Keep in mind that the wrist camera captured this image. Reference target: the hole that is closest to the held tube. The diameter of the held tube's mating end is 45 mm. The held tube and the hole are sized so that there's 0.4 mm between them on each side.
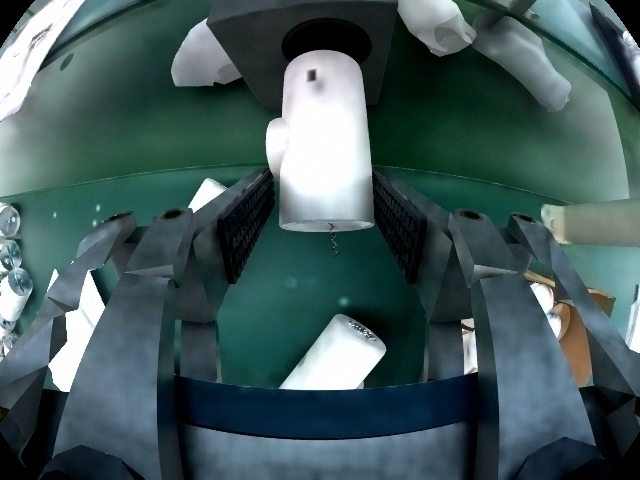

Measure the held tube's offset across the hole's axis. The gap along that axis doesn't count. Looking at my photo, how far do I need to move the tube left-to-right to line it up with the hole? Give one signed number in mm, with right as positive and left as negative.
+2.4 mm
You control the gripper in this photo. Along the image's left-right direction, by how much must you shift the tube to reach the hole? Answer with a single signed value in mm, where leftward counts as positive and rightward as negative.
-2.4 mm
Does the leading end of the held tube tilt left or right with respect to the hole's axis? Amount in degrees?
1 deg left
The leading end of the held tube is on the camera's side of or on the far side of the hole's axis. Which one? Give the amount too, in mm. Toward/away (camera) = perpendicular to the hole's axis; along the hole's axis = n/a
6.7 mm to the far side
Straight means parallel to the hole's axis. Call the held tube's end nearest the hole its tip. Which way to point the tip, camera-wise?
Toward the camera.
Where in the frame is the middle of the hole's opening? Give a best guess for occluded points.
[326, 48]
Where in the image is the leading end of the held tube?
[323, 73]
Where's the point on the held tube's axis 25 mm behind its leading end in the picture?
[324, 106]
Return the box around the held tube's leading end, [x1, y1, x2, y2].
[286, 47, 359, 94]
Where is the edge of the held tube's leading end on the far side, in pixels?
[323, 94]
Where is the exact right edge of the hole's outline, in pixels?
[365, 49]
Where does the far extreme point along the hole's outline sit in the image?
[326, 70]
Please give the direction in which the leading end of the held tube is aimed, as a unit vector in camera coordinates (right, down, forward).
[-0.02, -1.00, 0.08]
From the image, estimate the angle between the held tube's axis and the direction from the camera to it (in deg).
48
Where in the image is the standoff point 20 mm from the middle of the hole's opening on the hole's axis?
[327, 73]
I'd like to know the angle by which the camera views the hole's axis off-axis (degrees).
48
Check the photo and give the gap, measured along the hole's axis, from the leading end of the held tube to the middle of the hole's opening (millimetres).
14.8
